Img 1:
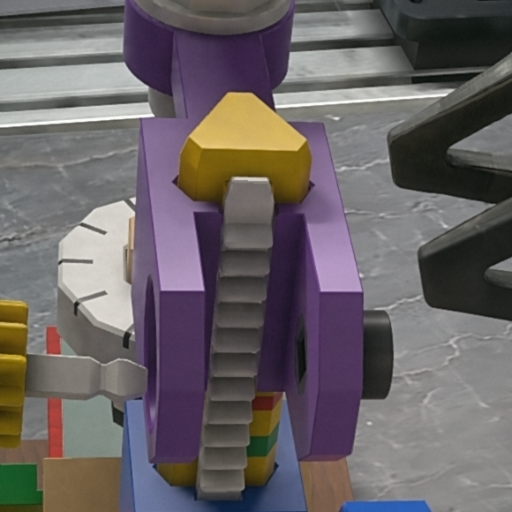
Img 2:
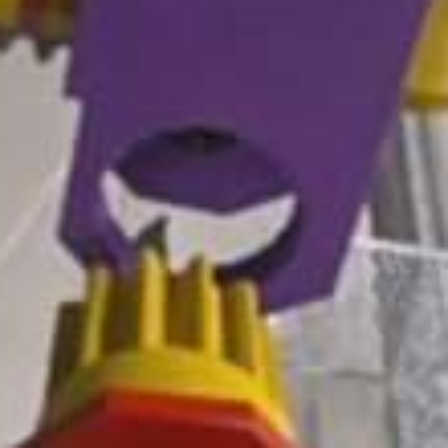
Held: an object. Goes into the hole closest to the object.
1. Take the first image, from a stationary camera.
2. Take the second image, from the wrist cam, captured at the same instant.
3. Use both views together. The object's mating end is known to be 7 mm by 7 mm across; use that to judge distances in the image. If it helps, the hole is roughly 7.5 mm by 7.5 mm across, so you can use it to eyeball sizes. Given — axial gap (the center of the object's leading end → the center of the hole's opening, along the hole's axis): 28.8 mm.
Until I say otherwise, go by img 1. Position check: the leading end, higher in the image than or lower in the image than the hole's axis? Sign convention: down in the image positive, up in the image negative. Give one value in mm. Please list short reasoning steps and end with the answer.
Leading end at (146, 382), hole at (301, 354)
Gap along the axis ≈ 28.8 mm
Pushed straight in, it lands at (301, 381)
Its miss has a component of 26.8 px down in the image
Scale that way ≈ 5.34 px/mm
Offset = 26.8 / 5.34 = 5.0 mm
Final answer: 5.0
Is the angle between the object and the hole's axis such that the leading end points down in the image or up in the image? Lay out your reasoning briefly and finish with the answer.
Leading end at (146, 382)
20 mm back along its center line: (35, 375)
If it were straight, that would be at (35, 382)
The difference has a component of 7.2 px up in the image
At about 5.51 px/mm, that's 7.2 / 5.51 = 1.3 mm
Its back end leans asin(1.3 / 20) = 4° that way, so its leading end points down in the image
Final answer: Down
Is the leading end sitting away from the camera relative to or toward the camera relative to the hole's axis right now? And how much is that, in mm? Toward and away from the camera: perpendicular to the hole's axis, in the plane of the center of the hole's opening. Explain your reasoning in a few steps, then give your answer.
Img 1: leading end at (146, 382), hole at (301, 354)
Img 2: leading end at (163, 229), hole at (203, 115)
Let g be the gap along the axis, d the offset away from img 1's camera, and s the offset downward in img 1
s ≈ 5.0 mm
In img 1 it looks 28.5 mm out along the axis: 0.99 g + 0.16 d = 28.5
In img 2 it looks 16.4 mm out along the axis: 0.51 g - 0.74 d + 0.45 s = 16.4
Solving: g = 28.7 mm, d = 0.6 mm
Final answer: Away, 0.6 mm
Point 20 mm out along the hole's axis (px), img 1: (194, 354)
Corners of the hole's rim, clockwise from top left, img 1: (303, 328), (305, 367), (299, 380), (297, 341)
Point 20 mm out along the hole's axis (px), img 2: (199, 183)
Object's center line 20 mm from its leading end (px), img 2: (162, 324)
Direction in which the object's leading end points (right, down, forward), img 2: [0.03, -0.36, 0.93]
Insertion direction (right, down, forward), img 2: [0.09, -0.39, 0.92]
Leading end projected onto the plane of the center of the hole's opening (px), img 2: (175, 124)
